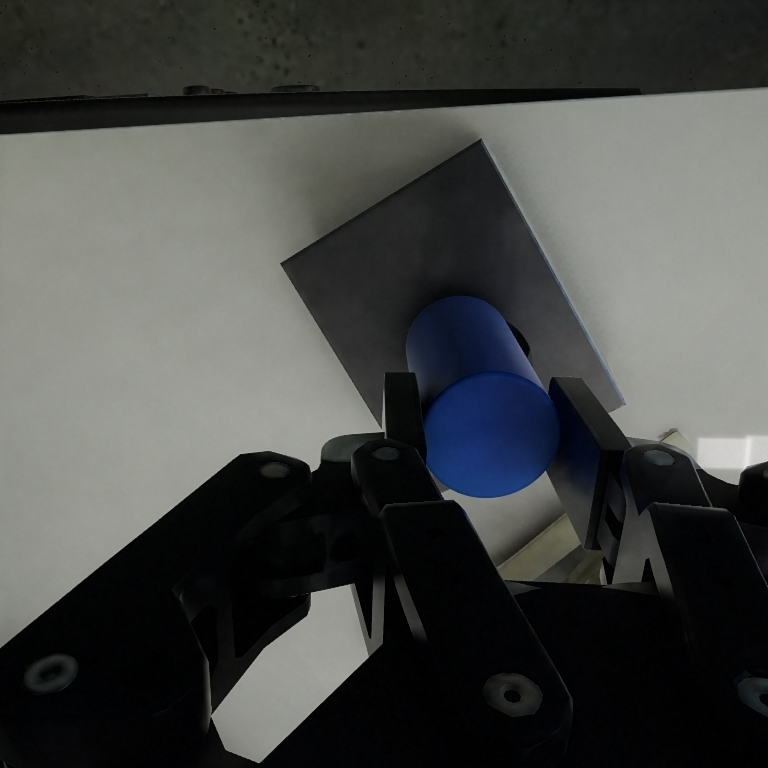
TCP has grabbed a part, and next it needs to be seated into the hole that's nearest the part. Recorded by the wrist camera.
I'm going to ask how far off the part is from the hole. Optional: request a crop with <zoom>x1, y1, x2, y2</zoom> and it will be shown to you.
<zoom>290, 180, 580, 470</zoom>
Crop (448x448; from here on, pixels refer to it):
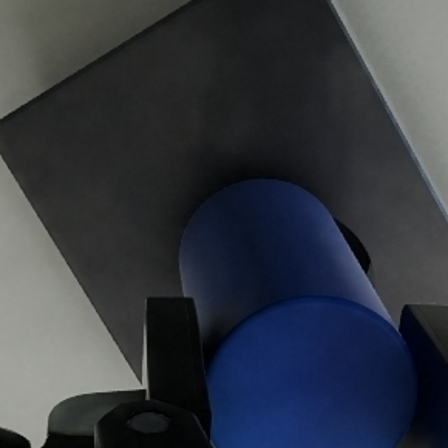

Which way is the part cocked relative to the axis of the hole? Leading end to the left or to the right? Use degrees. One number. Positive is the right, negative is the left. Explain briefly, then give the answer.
Leading end at (259,256)
50 mm back along its center line: (298,371)
If it were straight, that would be at (234,338)
The difference has a component of 63.9 px to the right
At about 6.99 px/mm, that's 63.9 / 6.99 = 9.1 mm
Its rear end leans asin(9.1 / 50) = 10° that way, so its leading end points to the left
=> -10

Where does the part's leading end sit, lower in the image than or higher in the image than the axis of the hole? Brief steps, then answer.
Leading end at (259,256), hole at (292,287)
Gap along the axis ≈ 3.1 mm
Pushed straight in, it lands at (260,252)
Its miss has a component of 33.7 px toward the top of the picture
Scale that way ≈ 5.2 px/mm
Offset = 33.7 / 5.2 = 6.5 mm
=> Higher

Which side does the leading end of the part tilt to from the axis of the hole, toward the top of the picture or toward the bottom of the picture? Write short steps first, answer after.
Leading end at (259,256)
50 mm back along its center line: (298,371)
If it were straight, that would be at (234,338)
The difference has a component of 31.2 px toward the bottom of the picture
At about 6.61 px/mm, that's 31.2 / 6.61 = 4.7 mm
Its rear end leans asin(4.7 / 50) = 5° that way, so its leading end points toward the top of the picture
=> Up

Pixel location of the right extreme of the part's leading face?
(340,254)

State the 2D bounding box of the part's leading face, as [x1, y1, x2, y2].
[178, 177, 340, 331]

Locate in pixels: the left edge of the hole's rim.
(210,284)

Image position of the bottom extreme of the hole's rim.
(289,365)

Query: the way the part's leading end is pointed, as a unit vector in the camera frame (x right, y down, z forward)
[-0.02, -0.38, 0.93]
